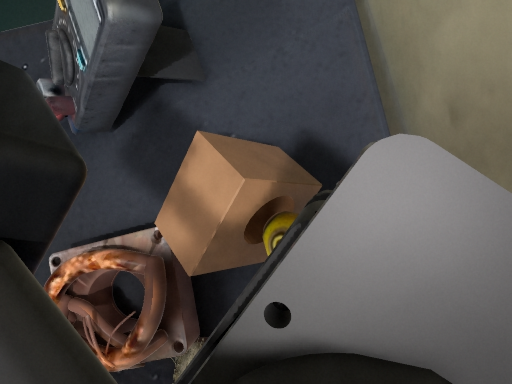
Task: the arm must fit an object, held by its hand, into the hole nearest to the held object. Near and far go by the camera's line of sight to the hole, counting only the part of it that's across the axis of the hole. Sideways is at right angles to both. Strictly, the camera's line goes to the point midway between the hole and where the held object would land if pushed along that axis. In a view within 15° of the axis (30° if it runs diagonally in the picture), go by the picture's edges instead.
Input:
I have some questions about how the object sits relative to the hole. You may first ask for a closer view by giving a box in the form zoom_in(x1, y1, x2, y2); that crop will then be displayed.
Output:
zoom_in(220, 160, 330, 270)
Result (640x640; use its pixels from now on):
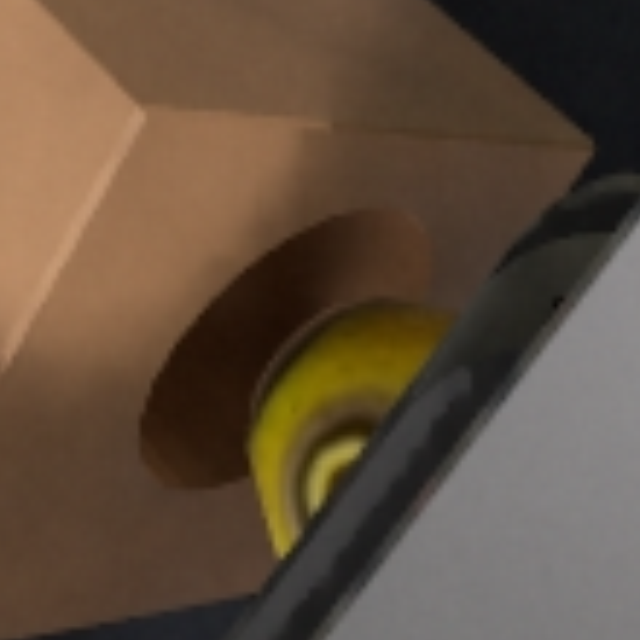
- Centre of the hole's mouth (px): [290, 353]
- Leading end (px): [304, 359]
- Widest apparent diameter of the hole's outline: 371 px
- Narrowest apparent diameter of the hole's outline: 172 px
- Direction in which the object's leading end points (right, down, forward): [-0.67, -0.60, 0.43]
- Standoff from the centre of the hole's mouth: 2.4 mm
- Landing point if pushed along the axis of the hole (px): [287, 340]
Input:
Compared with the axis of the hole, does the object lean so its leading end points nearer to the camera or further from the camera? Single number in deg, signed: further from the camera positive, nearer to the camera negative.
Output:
-7
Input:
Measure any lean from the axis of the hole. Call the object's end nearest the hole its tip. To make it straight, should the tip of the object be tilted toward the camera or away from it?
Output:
The tip should be tilted 7° away from the camera.
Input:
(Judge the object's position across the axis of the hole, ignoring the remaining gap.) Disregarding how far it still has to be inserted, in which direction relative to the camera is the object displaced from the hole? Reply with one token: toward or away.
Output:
toward
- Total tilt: 8°
